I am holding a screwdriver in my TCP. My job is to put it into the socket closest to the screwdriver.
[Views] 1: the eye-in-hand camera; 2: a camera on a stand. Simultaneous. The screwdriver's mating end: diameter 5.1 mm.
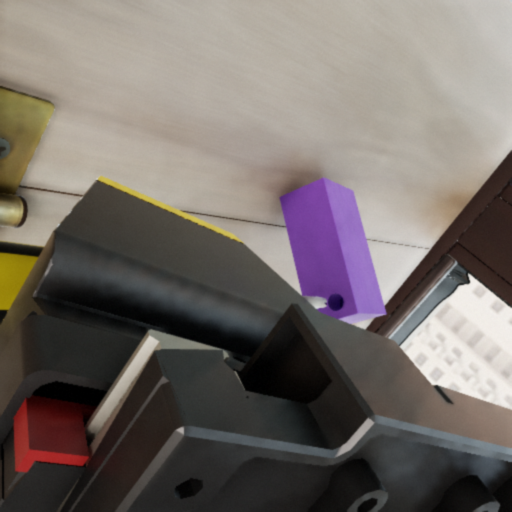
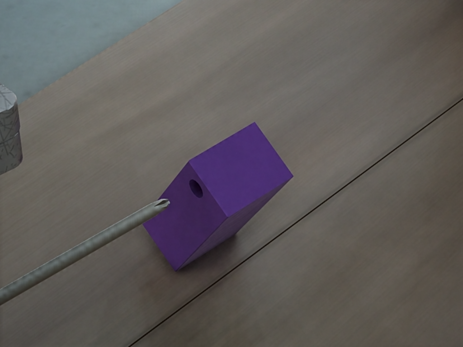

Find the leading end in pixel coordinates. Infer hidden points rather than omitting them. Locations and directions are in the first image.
x=325, y=302
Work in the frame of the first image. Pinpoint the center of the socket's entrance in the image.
x=335, y=302
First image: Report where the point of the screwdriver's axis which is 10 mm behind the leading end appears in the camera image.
x=315, y=302
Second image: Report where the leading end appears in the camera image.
x=168, y=200
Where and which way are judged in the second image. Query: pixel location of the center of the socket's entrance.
x=196, y=188
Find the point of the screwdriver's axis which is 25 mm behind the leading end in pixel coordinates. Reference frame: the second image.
x=116, y=230
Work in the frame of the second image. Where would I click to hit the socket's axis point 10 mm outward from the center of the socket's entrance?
x=176, y=200
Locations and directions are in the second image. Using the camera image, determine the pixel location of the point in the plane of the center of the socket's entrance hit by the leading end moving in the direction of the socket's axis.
x=195, y=185
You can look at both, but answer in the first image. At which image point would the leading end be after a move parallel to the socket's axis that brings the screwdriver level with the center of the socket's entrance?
x=338, y=303
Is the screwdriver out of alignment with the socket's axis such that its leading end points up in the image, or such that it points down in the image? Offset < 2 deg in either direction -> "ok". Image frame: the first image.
ok
